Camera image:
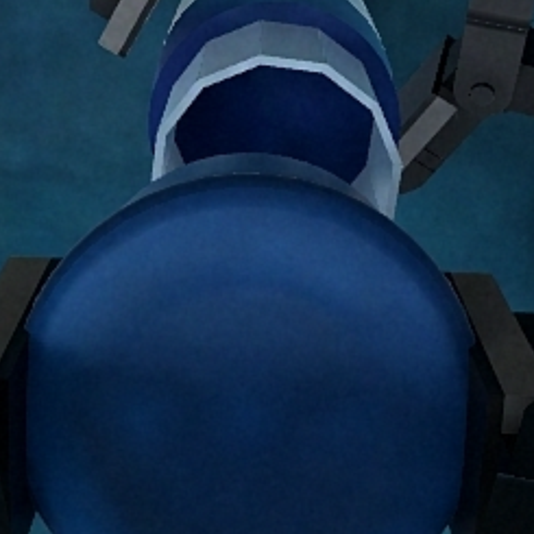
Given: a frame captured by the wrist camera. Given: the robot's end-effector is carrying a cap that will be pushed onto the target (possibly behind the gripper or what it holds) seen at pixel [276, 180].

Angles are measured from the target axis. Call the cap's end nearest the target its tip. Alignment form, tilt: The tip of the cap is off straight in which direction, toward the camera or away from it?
The tip is off straight by 7° away from the camera.
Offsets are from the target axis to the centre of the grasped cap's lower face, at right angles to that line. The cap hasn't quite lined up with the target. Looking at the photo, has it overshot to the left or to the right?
It has overshot to the left.
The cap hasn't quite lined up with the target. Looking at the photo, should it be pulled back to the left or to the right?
It should be pulled back to the right.
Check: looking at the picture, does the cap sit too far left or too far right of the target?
Too far left
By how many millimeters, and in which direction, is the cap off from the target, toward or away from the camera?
9.8 mm away from the camera
